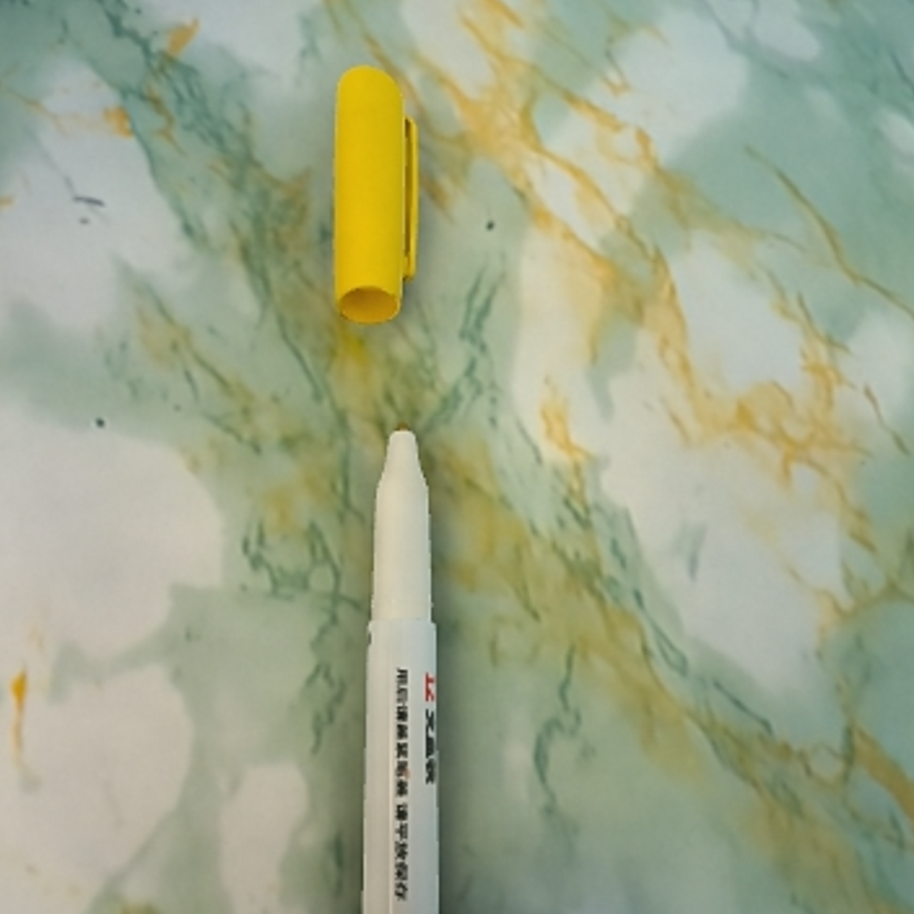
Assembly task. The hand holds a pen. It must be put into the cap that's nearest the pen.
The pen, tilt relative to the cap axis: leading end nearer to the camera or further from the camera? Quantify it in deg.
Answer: further, 0.4 degrees
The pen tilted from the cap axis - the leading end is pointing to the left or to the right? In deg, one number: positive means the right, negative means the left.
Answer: 0.2
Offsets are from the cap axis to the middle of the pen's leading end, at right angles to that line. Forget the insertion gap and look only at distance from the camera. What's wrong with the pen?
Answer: Too far from the camera.
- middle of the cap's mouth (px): (368, 306)
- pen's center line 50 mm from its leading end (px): (401, 742)
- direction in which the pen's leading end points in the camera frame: [0.01, -0.98, 0.21]
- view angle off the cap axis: 55.2 degrees
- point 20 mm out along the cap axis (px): (366, 419)
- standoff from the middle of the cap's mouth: 19.7 mm
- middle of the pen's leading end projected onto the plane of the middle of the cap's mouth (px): (402, 311)
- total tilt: 0.5 degrees
